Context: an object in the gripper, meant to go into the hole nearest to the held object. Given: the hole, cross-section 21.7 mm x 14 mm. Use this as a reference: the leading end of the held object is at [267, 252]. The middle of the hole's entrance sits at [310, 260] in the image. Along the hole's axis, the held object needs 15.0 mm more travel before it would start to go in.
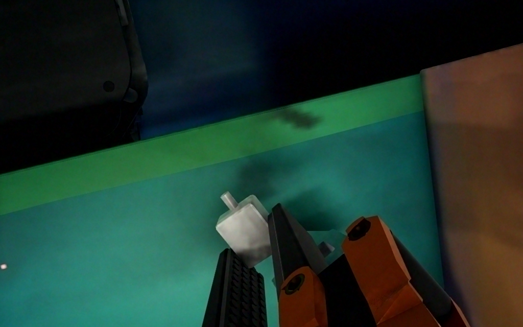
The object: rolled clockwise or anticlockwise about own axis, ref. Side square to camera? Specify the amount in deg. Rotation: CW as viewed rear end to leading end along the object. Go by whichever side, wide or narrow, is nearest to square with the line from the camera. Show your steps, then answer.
Across its leading end, its midline runs from [249, 264] to [286, 240]
Square to the camera, that would run from [250, 267] to [285, 237]
So it's rolled about 19° clockwise
Answer: 19° clockwise
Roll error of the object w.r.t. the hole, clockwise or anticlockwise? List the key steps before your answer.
Across its leading end, its midline runs from [249, 264] to [286, 240]
Matched to the hole, that would run from [250, 267] to [285, 237]
So it's rolled about 19° clockwise
Answer: clockwise
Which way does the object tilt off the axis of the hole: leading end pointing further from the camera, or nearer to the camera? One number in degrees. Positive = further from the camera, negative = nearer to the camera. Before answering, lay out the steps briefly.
If it were straight, the object would be seen about 70° from end-on
It's seen about 69° from end-on
Its rear end leans 70 - 69 = 1° nearer to the camera, so its leading end points further from the camera
Answer: 1
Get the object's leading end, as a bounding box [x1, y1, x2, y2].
[248, 234, 286, 270]
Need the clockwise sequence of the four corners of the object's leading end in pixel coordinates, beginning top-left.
[250, 257], [286, 234], [286, 246], [248, 270]
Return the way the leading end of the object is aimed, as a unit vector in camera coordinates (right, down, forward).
[0.60, 0.78, 0.17]
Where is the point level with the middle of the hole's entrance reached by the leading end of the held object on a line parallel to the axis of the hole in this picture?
[288, 279]
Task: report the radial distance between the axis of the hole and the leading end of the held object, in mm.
11.9
